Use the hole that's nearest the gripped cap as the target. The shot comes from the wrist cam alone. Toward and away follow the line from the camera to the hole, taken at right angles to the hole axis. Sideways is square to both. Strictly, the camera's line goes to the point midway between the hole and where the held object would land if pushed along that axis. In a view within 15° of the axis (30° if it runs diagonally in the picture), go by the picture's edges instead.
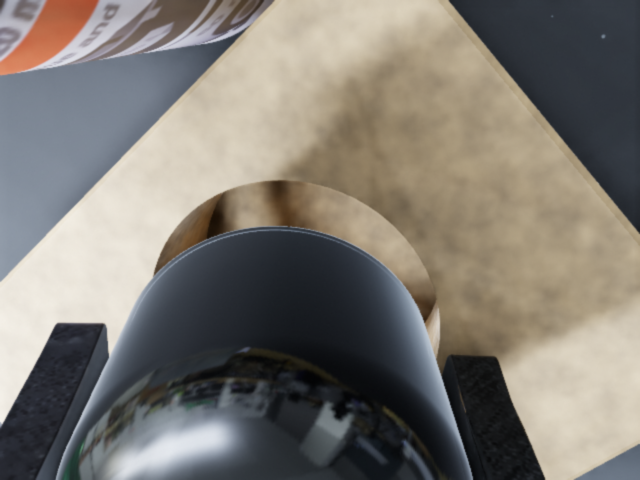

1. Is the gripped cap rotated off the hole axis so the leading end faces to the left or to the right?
Left
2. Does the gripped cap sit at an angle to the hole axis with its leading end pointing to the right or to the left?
Left
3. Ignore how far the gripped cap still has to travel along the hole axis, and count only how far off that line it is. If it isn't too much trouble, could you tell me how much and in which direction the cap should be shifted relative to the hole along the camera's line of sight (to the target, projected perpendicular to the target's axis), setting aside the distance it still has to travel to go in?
2.7 mm toward the camera
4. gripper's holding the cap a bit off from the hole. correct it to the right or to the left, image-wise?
to the left
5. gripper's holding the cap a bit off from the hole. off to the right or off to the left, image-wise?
to the right
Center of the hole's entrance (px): [289, 324]
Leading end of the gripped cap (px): [276, 370]
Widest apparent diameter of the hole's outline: 296 px
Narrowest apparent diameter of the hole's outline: 260 px
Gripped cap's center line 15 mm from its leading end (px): [273, 423]
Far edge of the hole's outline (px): [237, 432]
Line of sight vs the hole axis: 29°
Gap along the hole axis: 11.5 mm
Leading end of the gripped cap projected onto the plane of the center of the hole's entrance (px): [291, 339]
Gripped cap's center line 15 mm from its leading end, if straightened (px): [252, 420]
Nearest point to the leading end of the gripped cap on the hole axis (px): [274, 354]
